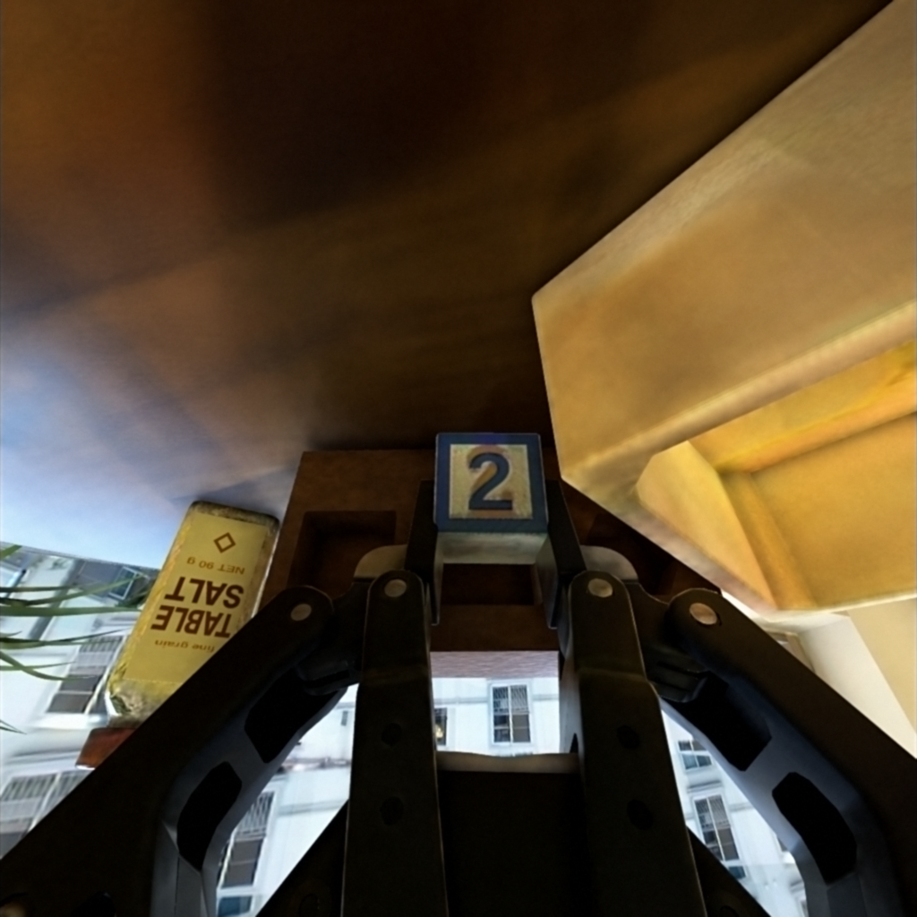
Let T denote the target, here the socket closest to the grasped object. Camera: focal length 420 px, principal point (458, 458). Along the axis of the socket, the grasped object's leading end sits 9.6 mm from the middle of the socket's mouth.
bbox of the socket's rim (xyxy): [434, 508, 542, 605]
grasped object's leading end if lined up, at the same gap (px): (486, 540)
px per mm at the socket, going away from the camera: 2.7
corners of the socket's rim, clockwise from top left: (437, 509), (531, 508), (542, 604), (434, 605)
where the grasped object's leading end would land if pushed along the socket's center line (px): (486, 531)

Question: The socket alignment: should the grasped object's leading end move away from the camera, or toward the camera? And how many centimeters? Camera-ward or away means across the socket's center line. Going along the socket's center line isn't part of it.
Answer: toward, 0.81 cm

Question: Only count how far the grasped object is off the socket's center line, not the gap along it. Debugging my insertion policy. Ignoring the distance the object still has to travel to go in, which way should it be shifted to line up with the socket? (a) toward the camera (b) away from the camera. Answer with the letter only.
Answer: a
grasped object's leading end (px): (486, 518)
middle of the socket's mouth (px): (486, 553)
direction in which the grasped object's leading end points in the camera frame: [0.02, 0.47, 0.88]

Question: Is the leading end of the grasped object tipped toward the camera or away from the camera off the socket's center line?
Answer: away
